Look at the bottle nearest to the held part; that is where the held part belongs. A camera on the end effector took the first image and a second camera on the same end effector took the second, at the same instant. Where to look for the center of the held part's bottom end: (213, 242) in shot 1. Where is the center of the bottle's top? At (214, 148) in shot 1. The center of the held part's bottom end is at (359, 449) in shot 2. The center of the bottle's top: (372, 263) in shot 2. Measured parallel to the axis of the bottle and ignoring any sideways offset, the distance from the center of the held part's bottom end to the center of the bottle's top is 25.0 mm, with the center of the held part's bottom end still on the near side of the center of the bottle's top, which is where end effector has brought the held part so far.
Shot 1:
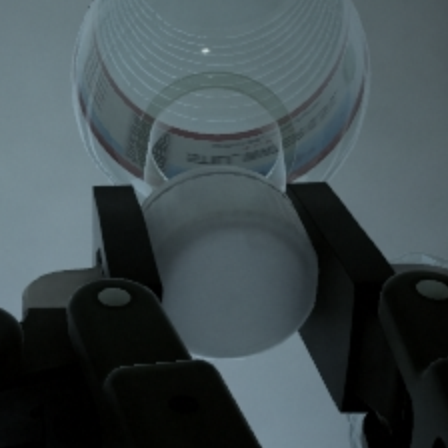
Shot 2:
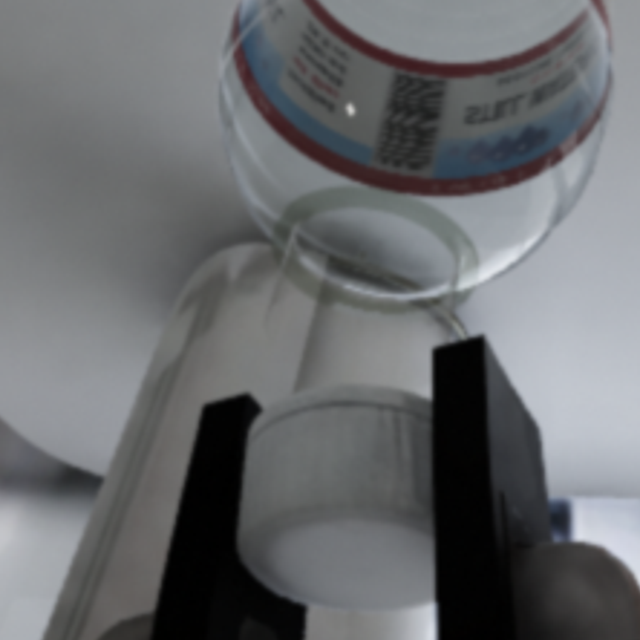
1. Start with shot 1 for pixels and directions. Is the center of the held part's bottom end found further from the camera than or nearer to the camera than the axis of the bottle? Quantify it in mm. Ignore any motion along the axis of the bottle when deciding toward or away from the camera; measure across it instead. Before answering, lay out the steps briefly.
Shot 1: leading end at (213, 242), bottle at (214, 148)
Shot 2: leading end at (359, 449), bottle at (372, 263)
Let g be the gap along the axis, d the offset away from shot 1's camera, and s the offset to the right in shot 1
s ≈ 0.2 mm
In shot 1 it looks 15.7 mm out along the axis: 0.41 g + 0.91 d = 15.7
In shot 2 it looks 23.1 mm out along the axis: 0.81 g + 0.48 d - 0.33 s = 23.1
Solving: g = 25.1 mm, d = 6.0 mm
Answer: 6.0 mm further
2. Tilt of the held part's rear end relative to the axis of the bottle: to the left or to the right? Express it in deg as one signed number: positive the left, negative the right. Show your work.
Leading end at (213, 242)
10 mm back along its center line: (224, 273)
If it were straight, that would be at (212, 273)
The difference has a component of 11.4 px to the right
At about 6.46 px/mm, that's 11.4 / 6.46 = 1.8 mm
Its rear end leans asin(1.8 / 10) = 10° that way, so its leading end points to the left
Answer: -10
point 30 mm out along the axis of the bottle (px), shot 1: (212, 225)
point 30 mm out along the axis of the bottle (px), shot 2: (327, 464)
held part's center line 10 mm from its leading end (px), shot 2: (357, 525)
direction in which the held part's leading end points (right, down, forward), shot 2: [0.06, -0.66, 0.75]
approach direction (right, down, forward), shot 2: [0.21, -0.71, 0.68]
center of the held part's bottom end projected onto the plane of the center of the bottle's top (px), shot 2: (391, 288)
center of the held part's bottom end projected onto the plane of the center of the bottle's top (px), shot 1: (215, 176)
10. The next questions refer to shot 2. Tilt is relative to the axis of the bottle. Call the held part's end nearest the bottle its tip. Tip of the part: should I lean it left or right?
Right.
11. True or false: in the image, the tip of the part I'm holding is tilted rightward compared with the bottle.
False
